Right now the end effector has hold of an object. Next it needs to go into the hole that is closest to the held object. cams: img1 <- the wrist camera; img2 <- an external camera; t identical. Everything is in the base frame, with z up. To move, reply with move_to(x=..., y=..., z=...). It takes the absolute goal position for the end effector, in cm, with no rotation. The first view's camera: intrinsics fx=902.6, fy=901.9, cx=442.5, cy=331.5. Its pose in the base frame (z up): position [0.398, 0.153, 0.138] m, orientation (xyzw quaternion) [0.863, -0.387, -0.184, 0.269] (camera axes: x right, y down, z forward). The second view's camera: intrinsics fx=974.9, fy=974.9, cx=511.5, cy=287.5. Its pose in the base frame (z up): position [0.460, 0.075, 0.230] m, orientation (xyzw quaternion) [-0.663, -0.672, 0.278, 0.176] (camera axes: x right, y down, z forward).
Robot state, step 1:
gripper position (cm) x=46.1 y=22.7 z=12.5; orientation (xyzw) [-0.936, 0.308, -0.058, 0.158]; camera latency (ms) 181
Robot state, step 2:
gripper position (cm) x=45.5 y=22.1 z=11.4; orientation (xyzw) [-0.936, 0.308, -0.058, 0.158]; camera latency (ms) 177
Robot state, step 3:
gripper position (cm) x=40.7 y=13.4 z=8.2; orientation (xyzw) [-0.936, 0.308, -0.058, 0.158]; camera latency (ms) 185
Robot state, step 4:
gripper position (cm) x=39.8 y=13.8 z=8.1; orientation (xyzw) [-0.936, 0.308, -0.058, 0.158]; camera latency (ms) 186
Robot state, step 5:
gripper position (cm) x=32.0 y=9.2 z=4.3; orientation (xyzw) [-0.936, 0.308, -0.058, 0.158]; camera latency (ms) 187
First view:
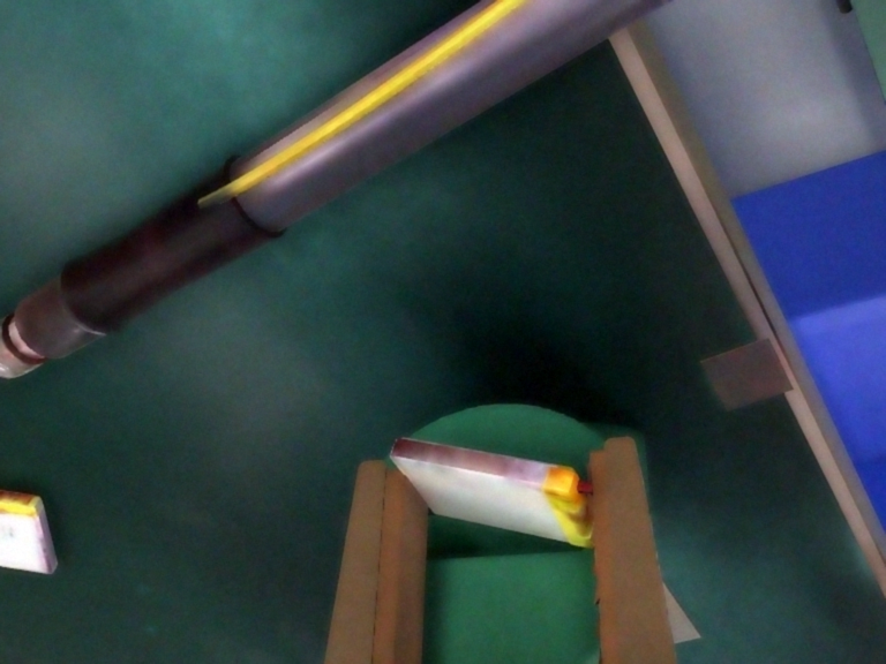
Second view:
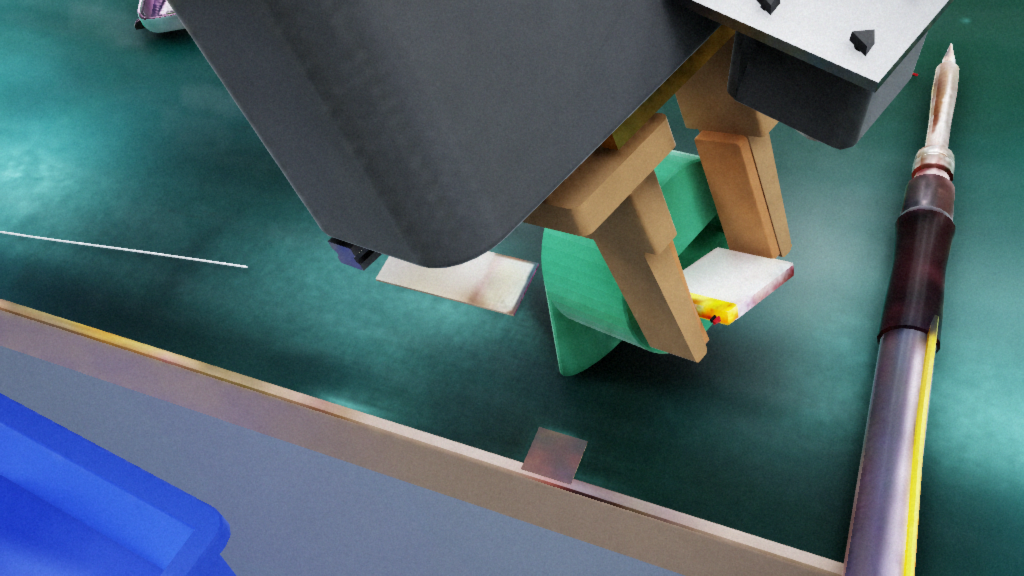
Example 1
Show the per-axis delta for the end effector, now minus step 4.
x=-7.8 y=-4.6 z=-3.8

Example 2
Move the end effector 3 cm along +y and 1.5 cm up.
move_to(x=32.0, y=12.2, z=5.8)

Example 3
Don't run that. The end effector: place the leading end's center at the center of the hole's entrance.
move_to(x=31.6, y=9.4, z=4.4)
